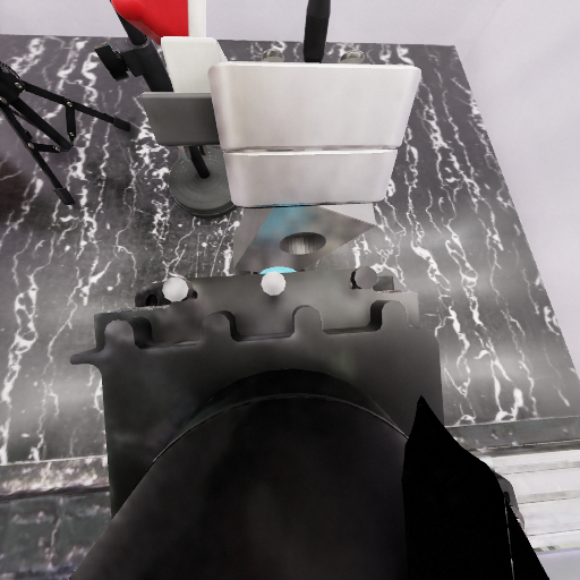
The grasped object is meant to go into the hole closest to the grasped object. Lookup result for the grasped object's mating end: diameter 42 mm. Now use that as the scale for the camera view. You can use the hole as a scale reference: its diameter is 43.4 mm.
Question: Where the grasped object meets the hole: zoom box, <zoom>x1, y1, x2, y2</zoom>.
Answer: <zoom>210, 170, 370, 330</zoom>
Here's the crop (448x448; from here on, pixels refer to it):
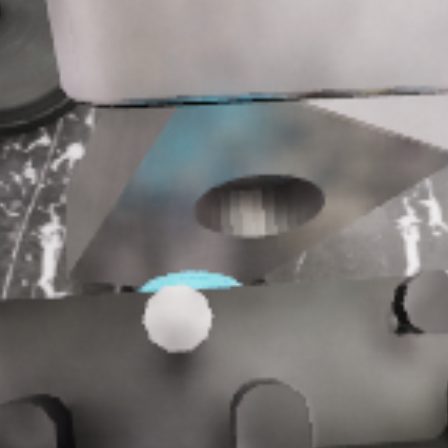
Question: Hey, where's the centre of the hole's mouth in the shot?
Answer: [258, 209]
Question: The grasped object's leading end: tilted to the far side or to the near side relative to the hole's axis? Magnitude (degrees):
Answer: far side, 7.6°
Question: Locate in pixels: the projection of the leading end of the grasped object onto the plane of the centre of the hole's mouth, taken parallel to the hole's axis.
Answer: [187, 216]
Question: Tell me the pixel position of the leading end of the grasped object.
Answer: [190, 292]
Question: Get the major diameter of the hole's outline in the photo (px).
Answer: 131 px
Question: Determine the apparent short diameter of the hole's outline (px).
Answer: 60 px
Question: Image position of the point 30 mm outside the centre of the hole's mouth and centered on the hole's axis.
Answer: [265, 296]
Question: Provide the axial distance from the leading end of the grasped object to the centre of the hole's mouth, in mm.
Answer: 26.7 mm
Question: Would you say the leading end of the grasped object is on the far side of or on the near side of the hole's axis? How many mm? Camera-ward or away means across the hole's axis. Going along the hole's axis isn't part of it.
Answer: Can't tell exactly from this view: somewhere between 4.0 mm to the near side and 6.0 mm to the far side. A closer look or another angle would help.
